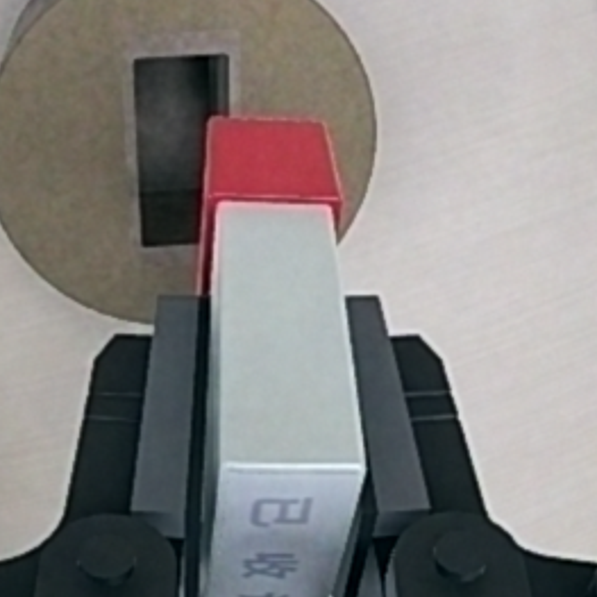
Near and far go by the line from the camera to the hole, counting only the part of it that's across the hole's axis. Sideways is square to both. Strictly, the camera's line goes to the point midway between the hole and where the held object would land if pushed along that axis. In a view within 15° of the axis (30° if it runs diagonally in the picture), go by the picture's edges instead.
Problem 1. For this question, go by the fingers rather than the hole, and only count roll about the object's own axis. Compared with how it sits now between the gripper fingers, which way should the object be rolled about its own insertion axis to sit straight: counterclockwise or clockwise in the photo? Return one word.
counterclockwise

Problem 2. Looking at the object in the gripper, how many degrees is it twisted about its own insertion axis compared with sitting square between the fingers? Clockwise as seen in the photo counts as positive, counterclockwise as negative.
2°

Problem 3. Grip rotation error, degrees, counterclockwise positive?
-2°

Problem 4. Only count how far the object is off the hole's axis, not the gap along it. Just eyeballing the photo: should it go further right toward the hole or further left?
It should go further left.

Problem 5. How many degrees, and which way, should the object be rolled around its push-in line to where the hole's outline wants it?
4° counterclockwise.

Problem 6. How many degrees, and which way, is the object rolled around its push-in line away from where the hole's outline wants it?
4° clockwise.

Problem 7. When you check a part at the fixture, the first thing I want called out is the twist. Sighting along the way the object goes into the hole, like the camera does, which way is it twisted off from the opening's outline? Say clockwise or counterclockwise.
clockwise

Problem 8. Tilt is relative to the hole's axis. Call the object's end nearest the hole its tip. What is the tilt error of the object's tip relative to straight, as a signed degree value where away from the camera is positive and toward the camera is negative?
-6°

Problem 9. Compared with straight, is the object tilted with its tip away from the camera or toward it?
It's tilted with its tip toward the camera.

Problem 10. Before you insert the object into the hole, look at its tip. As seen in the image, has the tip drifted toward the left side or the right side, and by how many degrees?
The right side, 11 degrees

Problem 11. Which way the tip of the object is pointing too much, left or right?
It points too much to the right.
